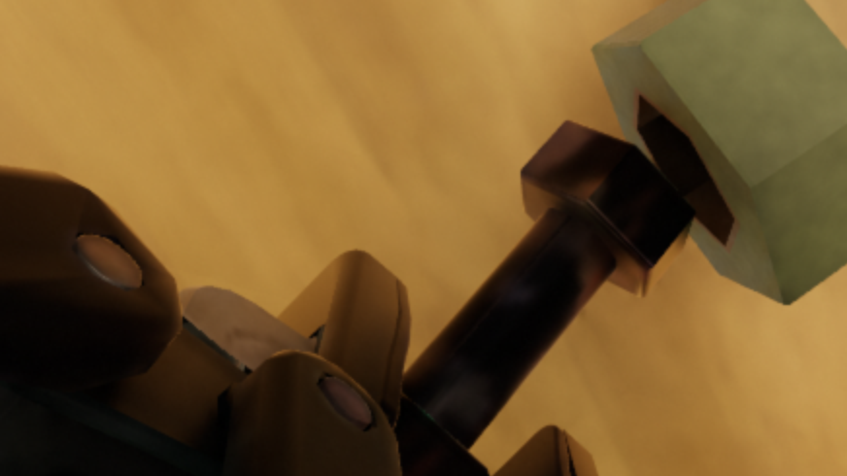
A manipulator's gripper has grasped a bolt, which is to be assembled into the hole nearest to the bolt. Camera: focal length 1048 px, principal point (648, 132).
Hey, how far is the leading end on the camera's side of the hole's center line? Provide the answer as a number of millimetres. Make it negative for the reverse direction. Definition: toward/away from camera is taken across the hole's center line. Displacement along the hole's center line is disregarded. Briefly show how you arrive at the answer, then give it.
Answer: Leading end at (632, 177), hole at (682, 171)
Gap along the axis ≈ 7.0 mm
Pushed straight in, it lands at (677, 148)
Its miss has a component of 7.8 px closer to the camera
Scale that way ≈ 1.97 px/mm
Offset = 7.8 / 1.97 = 4.0 mm
So: +4.0

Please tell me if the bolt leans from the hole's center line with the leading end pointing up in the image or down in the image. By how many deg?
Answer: 16° up

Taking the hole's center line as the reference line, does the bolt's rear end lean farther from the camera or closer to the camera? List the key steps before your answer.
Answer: If it were straight, the bolt would be seen about 78° from end-on
It's seen about 69° from end-on
Its rear end leans 78 - 69 = 9° closer to the camera, so its leading end points farther from the camera
So: closer
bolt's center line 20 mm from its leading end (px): (530, 298)
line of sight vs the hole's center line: 75°
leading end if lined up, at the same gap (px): (639, 200)
